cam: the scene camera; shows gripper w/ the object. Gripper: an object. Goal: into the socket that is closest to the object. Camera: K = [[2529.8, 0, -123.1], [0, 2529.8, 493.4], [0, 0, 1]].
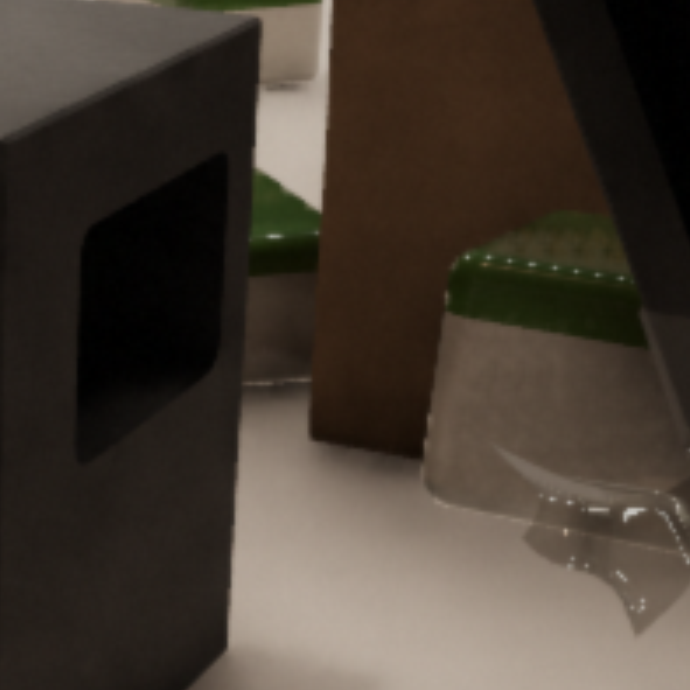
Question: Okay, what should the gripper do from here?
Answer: Roll the object 7 degrees counterclockwise, as seen from its rear end. Move the object 1 mm down in the image and 2 mm away from the camera. Then slide it straight in.

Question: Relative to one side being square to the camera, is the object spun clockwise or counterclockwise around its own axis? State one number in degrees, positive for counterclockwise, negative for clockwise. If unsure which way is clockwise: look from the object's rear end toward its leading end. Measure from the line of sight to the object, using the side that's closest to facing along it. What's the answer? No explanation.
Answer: 12

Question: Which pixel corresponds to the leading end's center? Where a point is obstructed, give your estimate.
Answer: [480, 346]

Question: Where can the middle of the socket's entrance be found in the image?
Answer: [155, 303]

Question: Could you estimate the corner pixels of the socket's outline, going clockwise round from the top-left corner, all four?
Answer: [81, 231], [230, 146], [218, 366], [74, 474]

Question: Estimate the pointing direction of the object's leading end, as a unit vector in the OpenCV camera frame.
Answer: [-0.88, -0.20, 0.44]

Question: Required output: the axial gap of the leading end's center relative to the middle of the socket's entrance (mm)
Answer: 32 mm

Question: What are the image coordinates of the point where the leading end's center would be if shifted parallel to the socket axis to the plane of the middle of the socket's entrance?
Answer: [149, 293]
